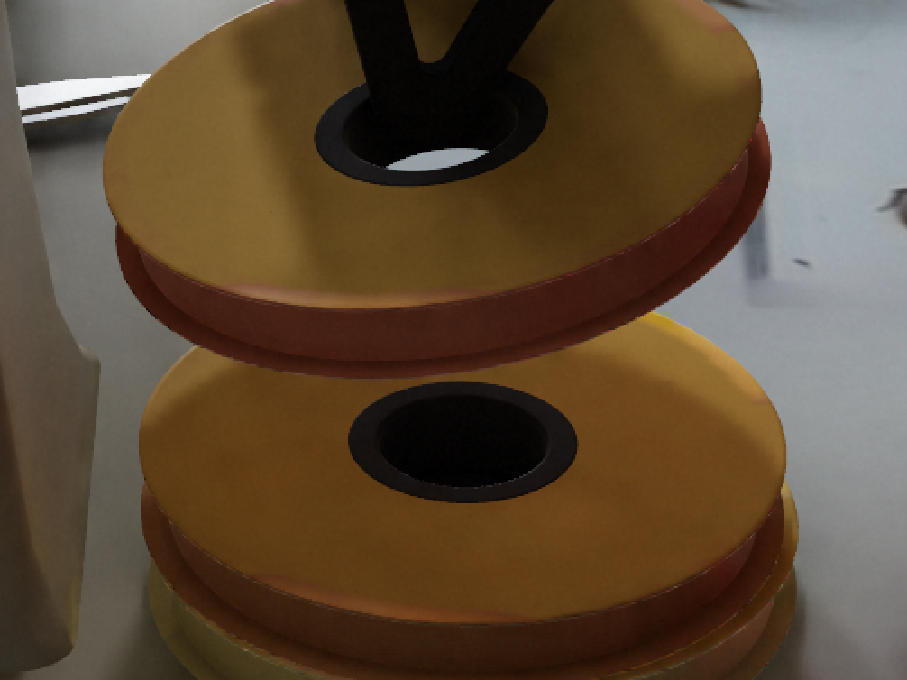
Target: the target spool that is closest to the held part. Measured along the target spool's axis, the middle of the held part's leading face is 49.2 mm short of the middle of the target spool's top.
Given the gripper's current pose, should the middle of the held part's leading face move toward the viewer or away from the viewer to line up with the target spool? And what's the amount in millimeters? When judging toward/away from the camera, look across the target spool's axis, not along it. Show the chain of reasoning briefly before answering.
Lower end at (443, 195), target spool at (462, 440)
Gap along the axis ≈ 49.2 mm
Pushed straight on, it lands at (438, 425)
Its miss has a component of 13.9 px away from the viewer
Scale that way ≈ 2.84 px/mm
Offset = 13.9 / 2.84 = 4.9 mm
So: 4.9 mm toward
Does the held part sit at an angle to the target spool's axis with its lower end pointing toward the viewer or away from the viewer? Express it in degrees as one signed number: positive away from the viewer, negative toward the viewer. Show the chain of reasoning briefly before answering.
Lower end at (443, 195)
10 mm back along its center line: (436, 148)
If it were straight, that would be at (444, 147)
The difference has a component of 0.8 px toward the viewer
At about 2.71 px/mm, that's 0.8 / 2.71 = 0.3 mm
Its rear end leans asin(0.3 / 10) = 2° that way, so its lower end points away from the viewer
So: +2
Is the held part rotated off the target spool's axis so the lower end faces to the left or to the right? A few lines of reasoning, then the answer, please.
Lower end at (443, 195)
10 mm back along its center line: (436, 148)
If it were straight, that would be at (444, 147)
The difference has a component of 8.1 px to the left
At about 5.52 px/mm, that's 8.1 / 5.52 = 1.5 mm
Its rear end leans asin(1.5 / 10) = 9° that way, so its lower end points to the right
So: Right
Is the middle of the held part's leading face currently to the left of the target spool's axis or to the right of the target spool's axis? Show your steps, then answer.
Lower end at (443, 195), target spool at (462, 440)
Gap along the axis ≈ 49.2 mm
Pushed straight on, it lands at (438, 425)
Its miss has a component of 25.2 px to the left
Scale that way ≈ 5.39 px/mm
Offset = 25.2 / 5.39 = 4.7 mm
So: Left
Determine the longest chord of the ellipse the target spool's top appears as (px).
651
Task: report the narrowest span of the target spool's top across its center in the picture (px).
346
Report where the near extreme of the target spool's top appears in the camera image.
(459, 621)
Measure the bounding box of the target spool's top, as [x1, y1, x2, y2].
[137, 273, 788, 621]
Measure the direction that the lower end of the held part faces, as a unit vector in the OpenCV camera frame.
[0.12, 0.82, 0.56]
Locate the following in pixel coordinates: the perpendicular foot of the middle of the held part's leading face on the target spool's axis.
(468, 209)
